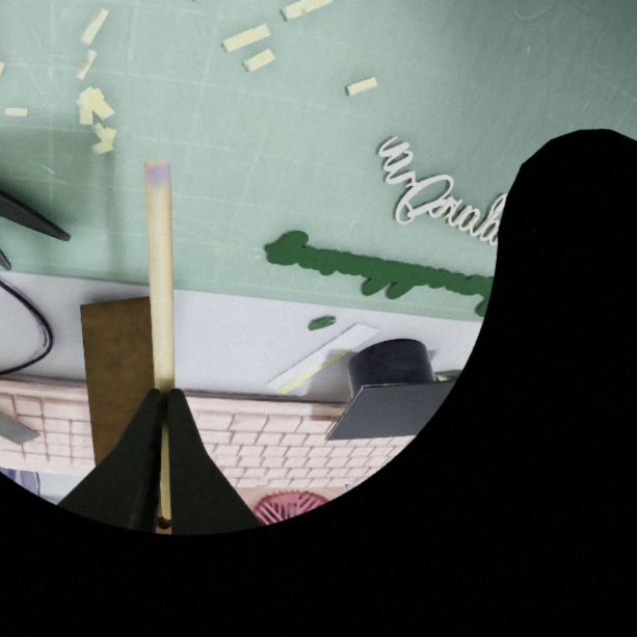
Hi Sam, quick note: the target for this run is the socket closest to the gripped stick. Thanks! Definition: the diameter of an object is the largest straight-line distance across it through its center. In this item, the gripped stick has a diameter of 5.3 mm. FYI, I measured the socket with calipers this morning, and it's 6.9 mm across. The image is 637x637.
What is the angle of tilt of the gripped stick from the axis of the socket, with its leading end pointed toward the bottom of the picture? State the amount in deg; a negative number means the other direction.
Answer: +18
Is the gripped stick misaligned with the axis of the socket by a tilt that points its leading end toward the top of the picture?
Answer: no
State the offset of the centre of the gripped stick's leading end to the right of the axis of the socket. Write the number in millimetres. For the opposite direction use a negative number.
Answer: +2.1
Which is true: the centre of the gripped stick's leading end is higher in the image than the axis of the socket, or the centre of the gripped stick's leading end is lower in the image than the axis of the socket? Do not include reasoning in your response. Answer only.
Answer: lower
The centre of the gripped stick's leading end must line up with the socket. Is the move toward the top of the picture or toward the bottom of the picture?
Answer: up
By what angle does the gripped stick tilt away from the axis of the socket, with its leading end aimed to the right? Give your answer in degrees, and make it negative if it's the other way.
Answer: +1
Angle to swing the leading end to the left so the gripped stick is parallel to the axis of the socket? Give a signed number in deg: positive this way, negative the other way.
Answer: +1
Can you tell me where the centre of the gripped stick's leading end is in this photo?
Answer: [169, 513]
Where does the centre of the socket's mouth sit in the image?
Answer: [163, 520]
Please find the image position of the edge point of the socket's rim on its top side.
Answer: [163, 512]
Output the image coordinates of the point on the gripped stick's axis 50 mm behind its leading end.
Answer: [166, 423]
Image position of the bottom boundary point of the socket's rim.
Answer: [163, 529]
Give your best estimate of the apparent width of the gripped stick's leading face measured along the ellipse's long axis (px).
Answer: 15 px
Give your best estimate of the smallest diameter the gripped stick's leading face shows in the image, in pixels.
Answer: 12 px
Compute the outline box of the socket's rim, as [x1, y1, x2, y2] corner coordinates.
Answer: [155, 512, 172, 529]
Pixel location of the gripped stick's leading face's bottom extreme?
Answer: [169, 520]
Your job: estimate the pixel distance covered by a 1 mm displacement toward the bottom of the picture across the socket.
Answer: 2.4
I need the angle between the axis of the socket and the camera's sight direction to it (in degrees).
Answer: 12°
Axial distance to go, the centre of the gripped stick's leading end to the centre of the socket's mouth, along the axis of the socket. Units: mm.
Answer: Can't tell exactly when looking along the axis: about 13 to 35 mm. A look from the side would help.
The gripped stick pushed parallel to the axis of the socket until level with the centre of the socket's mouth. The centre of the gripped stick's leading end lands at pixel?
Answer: [169, 525]
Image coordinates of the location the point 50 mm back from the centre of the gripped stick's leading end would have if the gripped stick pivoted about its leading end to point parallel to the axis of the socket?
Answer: [170, 471]
